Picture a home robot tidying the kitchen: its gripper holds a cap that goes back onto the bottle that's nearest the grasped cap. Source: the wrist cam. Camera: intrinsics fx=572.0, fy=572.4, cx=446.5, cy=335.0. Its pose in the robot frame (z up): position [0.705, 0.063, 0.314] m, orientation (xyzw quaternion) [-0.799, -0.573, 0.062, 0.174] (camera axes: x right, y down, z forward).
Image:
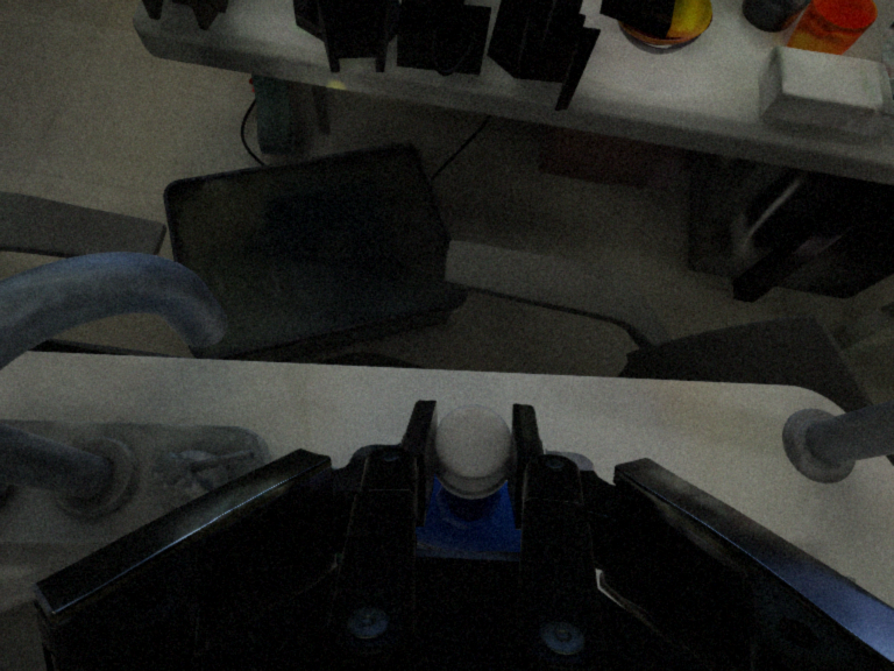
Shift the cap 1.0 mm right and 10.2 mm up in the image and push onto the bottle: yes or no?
No. That move goes the wrong way. Swing the cap's back end 7° right and 3° down in the image, pivoting on its leading end. Move the cap 1.0 mm right and 10.2 mm down in the image. Then slide it straight on.
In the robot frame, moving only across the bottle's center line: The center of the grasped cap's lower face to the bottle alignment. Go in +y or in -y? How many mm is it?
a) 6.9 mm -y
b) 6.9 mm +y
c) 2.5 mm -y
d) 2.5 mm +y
c
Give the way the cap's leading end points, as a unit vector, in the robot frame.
[0.10, 0.10, -0.99]
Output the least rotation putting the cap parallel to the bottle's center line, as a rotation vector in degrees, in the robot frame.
[-6, 6, 0]
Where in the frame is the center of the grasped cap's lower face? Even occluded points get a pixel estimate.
(472, 457)
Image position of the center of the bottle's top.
(470, 494)
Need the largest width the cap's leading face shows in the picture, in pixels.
82
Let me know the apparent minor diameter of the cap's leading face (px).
80
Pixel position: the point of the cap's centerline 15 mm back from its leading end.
(472, 446)
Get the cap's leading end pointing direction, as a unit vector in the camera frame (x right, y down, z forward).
[0.03, 0.40, 0.91]
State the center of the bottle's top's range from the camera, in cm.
19.5 cm
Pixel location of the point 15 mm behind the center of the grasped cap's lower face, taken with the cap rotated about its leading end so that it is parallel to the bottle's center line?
(479, 449)
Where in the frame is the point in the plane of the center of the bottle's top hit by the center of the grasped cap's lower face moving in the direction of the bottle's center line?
(467, 463)
